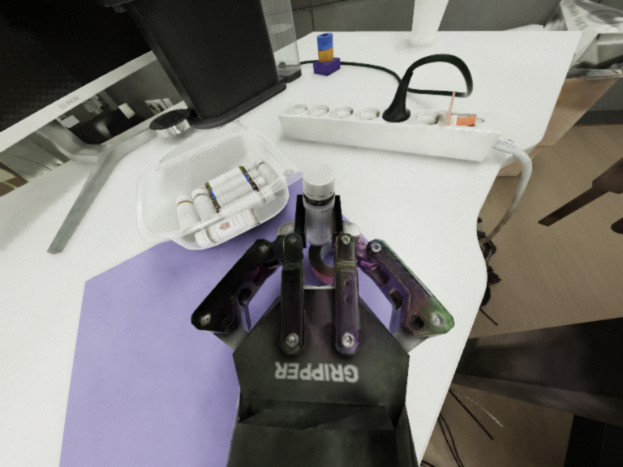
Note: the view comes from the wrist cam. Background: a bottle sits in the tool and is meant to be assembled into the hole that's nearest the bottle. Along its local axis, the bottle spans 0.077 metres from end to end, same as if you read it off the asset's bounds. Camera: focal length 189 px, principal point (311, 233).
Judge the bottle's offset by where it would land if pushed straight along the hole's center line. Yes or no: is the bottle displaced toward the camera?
No
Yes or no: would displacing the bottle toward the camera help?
Yes
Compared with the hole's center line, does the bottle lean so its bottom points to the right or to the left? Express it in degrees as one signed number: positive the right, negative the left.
-6
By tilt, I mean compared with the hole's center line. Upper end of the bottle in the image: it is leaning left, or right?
right
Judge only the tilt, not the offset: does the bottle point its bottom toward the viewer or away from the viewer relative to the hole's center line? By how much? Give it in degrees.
away, 1 degree
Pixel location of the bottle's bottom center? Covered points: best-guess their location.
(318, 237)
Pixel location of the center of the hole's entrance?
(333, 252)
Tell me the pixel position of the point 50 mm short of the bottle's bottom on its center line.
(318, 202)
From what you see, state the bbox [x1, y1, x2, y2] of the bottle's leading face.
[306, 227, 330, 247]
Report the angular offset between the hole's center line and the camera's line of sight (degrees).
27 degrees
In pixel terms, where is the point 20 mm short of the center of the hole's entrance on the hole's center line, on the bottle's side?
(332, 242)
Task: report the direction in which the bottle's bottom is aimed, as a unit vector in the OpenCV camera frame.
[0.03, 0.54, 0.84]
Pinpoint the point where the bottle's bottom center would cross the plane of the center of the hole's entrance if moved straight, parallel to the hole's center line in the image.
(320, 243)
